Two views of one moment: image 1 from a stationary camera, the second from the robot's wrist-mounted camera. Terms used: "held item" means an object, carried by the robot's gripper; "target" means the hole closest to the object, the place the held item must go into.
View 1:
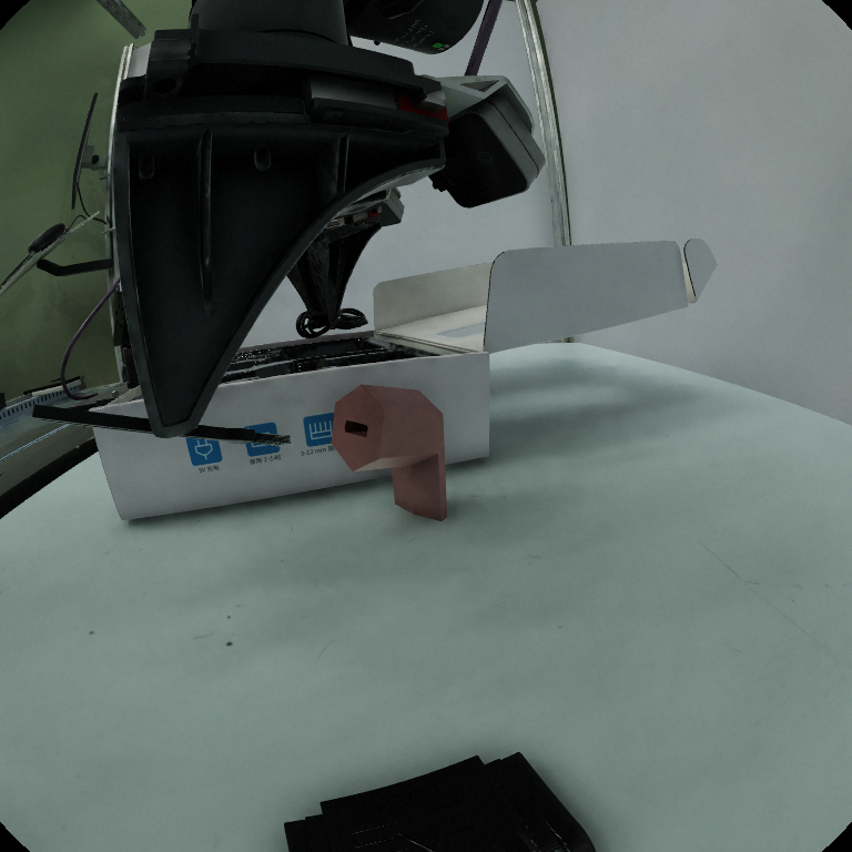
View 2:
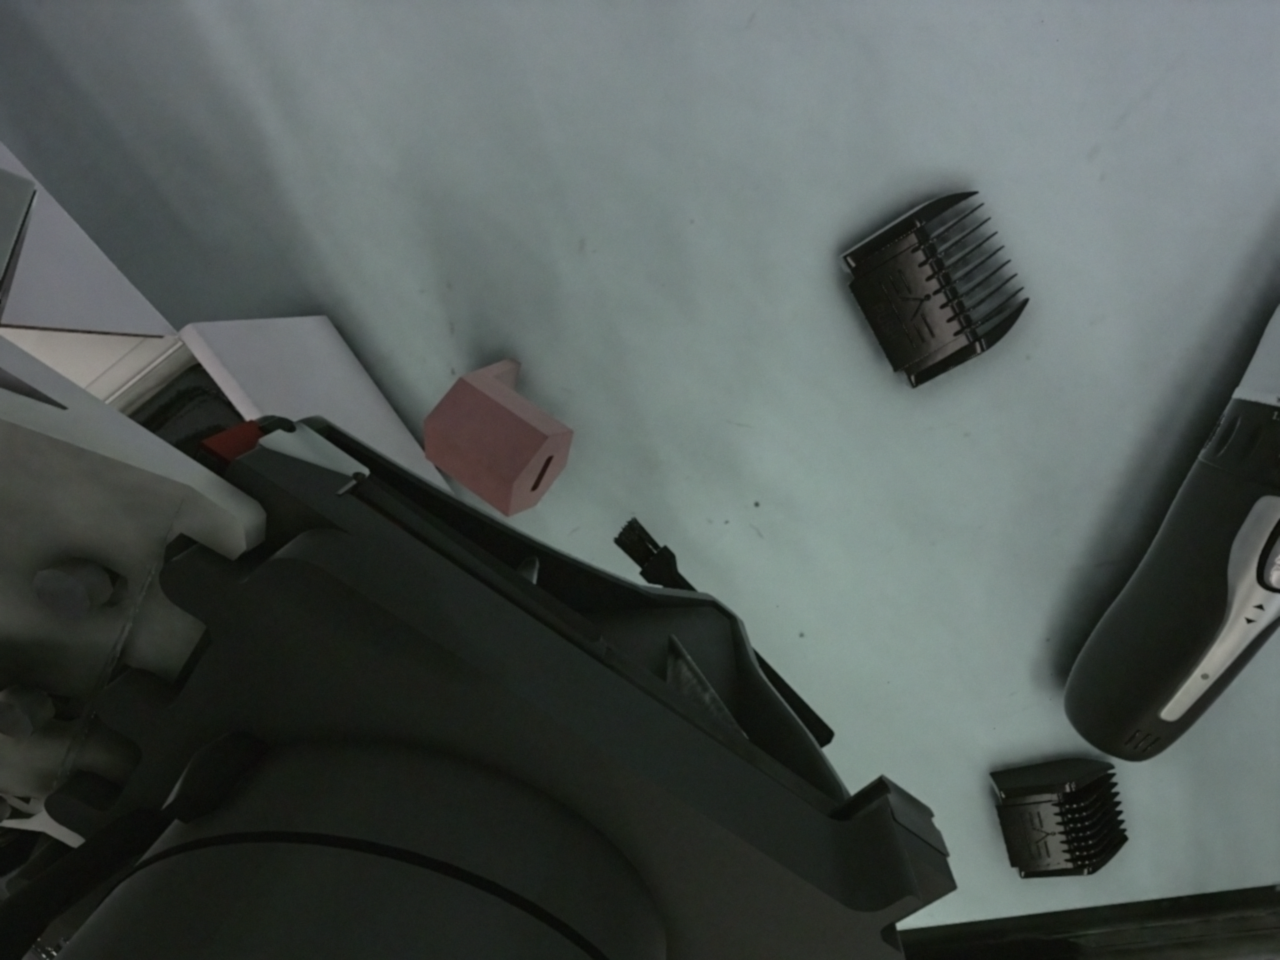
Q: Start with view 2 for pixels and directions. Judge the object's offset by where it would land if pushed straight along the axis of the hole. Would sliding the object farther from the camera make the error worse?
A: Yes
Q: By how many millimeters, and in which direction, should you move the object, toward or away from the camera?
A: 4.4 mm toward the camera
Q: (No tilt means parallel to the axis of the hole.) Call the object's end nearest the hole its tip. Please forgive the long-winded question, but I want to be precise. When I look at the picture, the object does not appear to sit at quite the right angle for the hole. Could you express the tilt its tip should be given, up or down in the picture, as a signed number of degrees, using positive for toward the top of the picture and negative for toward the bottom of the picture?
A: -11°
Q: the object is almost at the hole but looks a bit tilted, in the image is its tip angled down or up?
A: its tip is angled up.
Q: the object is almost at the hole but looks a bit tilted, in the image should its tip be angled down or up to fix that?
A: its tip should be angled down.
